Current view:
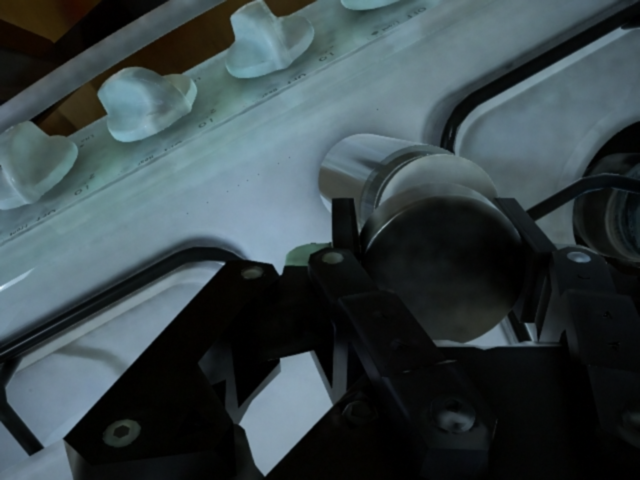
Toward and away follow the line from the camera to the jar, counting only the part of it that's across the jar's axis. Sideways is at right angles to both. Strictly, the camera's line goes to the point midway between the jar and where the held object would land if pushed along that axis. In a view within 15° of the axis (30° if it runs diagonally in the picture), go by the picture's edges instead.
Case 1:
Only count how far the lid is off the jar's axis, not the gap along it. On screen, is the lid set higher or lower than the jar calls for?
lower
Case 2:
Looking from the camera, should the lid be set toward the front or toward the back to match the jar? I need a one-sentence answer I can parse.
It should be set toward the back.
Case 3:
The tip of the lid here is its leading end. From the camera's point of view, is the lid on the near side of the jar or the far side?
The near side.
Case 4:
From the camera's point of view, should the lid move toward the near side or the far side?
Toward the far side.
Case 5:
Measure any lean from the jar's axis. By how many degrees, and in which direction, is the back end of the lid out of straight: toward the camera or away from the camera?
5°, toward the camera
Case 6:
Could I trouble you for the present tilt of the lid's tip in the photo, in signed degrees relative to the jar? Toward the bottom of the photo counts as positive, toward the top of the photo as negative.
-11°
